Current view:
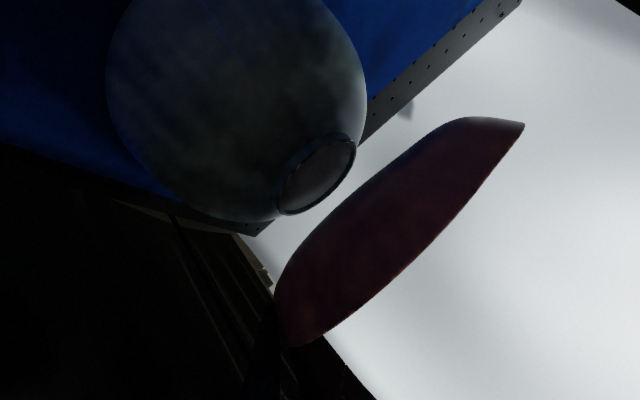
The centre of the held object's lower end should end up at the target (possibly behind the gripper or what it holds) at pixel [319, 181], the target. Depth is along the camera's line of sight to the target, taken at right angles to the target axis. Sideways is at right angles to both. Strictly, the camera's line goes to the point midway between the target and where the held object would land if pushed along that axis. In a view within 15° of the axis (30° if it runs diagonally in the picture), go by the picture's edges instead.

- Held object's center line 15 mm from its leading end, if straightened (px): (372, 228)

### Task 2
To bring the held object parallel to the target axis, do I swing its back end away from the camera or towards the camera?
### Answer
Towards

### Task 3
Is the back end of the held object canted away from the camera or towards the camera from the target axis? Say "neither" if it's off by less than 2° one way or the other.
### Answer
Away

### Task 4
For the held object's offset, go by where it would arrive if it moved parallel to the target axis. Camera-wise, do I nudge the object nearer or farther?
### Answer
nearer
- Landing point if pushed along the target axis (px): (325, 179)
